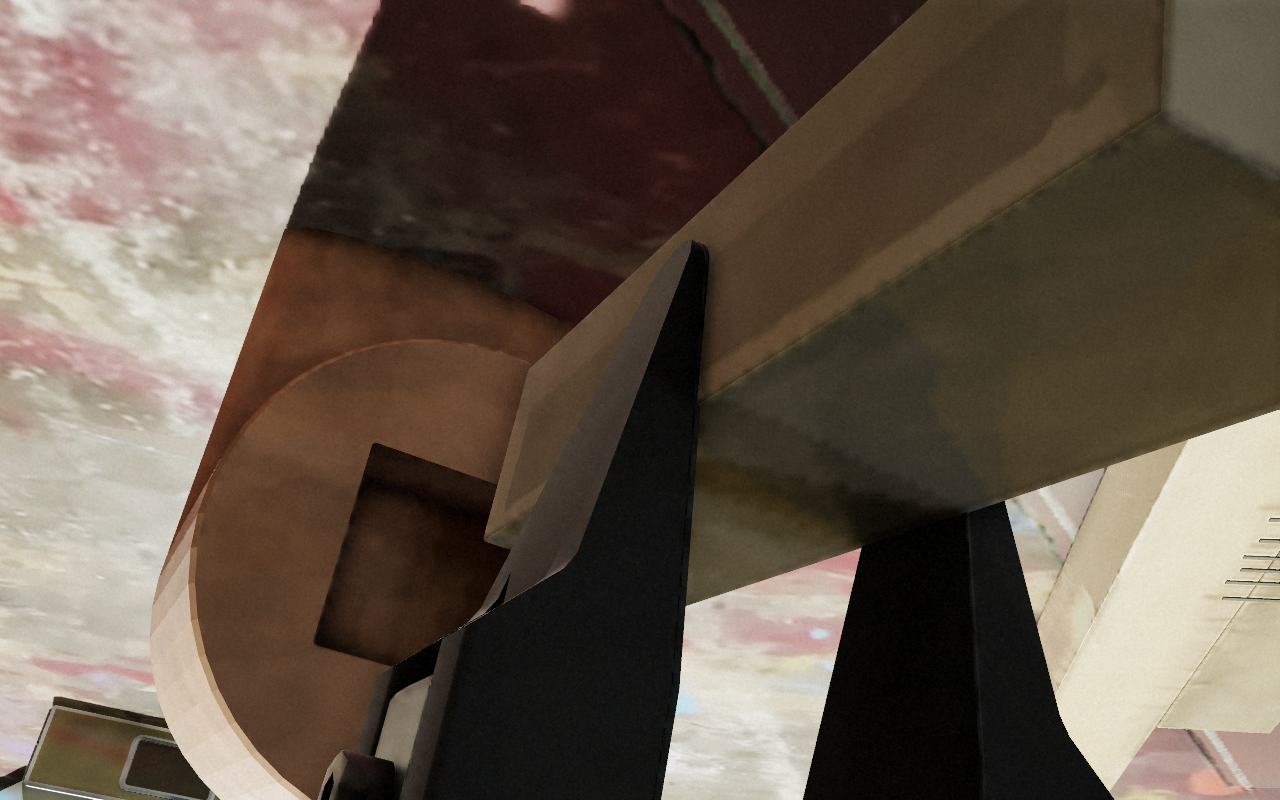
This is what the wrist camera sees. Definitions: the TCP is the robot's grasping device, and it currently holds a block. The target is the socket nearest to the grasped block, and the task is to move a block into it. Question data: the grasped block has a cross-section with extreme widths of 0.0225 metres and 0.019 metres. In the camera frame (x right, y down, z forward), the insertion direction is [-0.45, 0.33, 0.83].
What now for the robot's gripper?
Tilt the block's back end 2° up in the image, pivoting on its leading end. Move the block 8.4 mm left and 5.7 mm down in the image. Then slide it straight in.
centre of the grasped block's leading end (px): (606, 488)
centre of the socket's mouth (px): (459, 575)
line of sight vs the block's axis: 27°
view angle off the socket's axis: 22°
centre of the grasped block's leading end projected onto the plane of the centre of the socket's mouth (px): (530, 535)
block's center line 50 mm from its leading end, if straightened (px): (914, 295)
